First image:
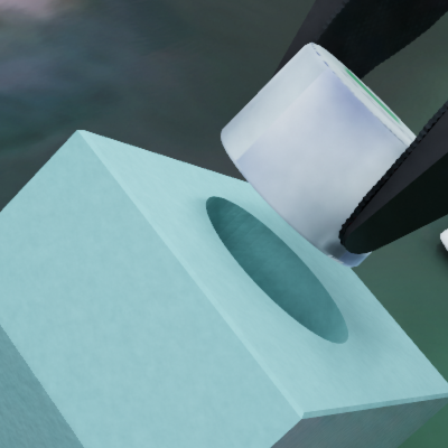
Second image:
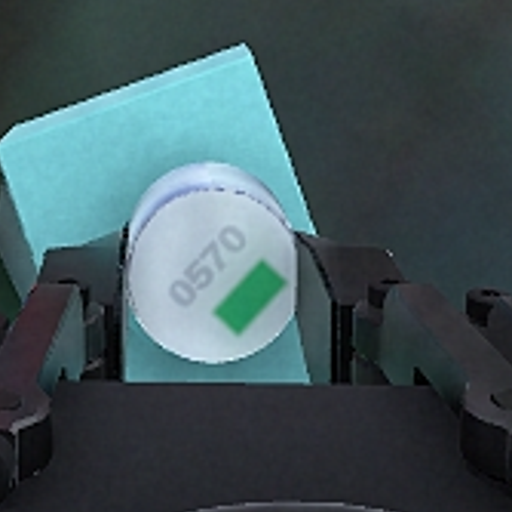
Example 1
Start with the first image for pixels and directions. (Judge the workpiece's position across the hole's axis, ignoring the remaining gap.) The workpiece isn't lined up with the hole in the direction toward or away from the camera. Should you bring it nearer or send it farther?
Farther
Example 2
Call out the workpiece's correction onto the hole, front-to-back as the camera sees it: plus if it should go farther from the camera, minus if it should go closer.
+5.0 mm
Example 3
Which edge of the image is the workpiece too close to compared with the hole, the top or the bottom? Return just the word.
top
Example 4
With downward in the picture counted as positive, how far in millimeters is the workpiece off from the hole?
-7.3 mm
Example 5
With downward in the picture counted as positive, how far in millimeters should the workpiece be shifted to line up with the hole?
+7.3 mm
